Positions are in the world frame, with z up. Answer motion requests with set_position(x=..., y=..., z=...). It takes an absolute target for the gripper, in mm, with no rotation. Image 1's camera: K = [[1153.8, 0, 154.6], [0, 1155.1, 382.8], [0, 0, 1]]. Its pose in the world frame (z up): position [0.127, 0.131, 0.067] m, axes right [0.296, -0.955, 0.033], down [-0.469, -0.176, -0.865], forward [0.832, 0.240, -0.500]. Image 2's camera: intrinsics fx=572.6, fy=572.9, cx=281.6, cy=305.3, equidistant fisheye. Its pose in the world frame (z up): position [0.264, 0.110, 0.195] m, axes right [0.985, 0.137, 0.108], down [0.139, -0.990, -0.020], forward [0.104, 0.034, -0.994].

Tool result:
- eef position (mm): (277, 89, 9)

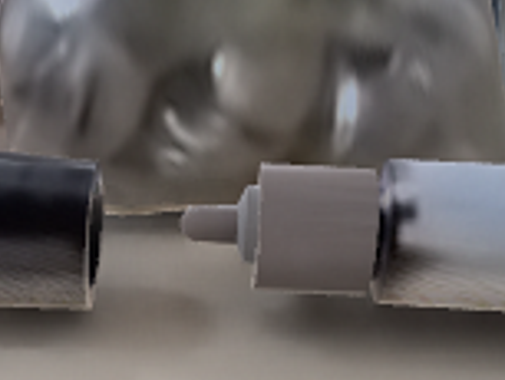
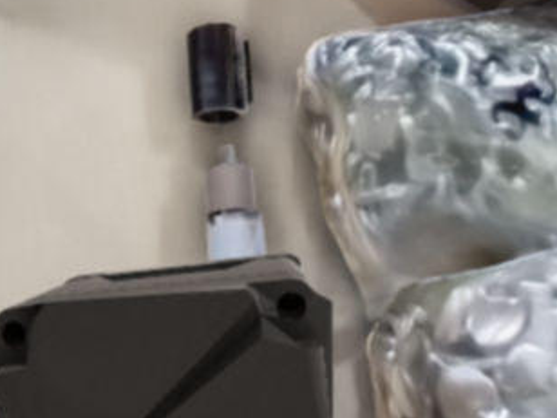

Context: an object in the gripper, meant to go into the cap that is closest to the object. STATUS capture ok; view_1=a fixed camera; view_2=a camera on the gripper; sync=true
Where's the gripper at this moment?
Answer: (277, 89, 9)
